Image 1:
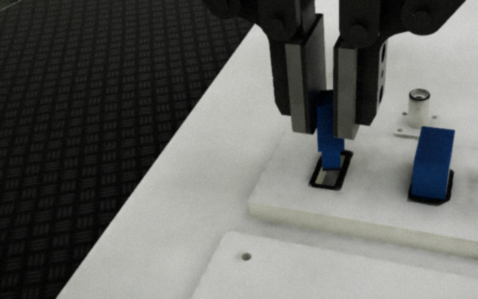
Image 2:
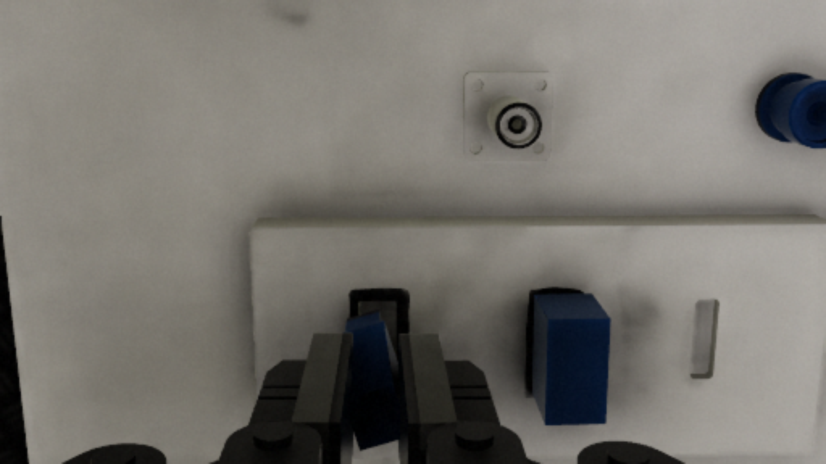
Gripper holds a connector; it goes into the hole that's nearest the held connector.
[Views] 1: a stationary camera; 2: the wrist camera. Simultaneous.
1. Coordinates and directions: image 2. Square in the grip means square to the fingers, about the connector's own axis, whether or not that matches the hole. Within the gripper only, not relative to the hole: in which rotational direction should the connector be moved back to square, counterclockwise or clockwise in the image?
Clockwise
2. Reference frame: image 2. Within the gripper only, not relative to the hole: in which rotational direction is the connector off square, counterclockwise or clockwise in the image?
Counterclockwise
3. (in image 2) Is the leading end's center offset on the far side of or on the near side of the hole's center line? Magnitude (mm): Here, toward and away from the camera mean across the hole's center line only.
Near side, 0.5 mm
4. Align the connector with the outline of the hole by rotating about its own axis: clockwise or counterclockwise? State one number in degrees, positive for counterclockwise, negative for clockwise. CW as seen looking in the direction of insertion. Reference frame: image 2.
-17
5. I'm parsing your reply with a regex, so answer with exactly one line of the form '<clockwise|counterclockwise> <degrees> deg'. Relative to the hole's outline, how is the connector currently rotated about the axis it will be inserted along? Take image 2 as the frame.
counterclockwise 17 deg
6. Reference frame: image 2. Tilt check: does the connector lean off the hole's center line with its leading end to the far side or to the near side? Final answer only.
Near side
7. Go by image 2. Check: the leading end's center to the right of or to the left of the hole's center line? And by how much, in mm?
Left, 0.2 mm
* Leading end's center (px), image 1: (330, 154)
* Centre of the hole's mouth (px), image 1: (330, 168)
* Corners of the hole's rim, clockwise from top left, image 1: (327, 151), (346, 154), (334, 186), (314, 183)
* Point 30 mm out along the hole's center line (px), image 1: (329, 101)
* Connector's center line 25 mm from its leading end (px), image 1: (329, 99)
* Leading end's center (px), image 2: (376, 356)
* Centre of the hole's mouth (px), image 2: (377, 346)
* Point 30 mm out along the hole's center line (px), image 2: (376, 412)
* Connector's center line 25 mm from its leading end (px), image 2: (376, 416)
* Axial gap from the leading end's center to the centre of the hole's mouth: 6.2 mm
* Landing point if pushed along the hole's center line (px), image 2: (377, 344)
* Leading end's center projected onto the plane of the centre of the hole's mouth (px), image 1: (330, 167)
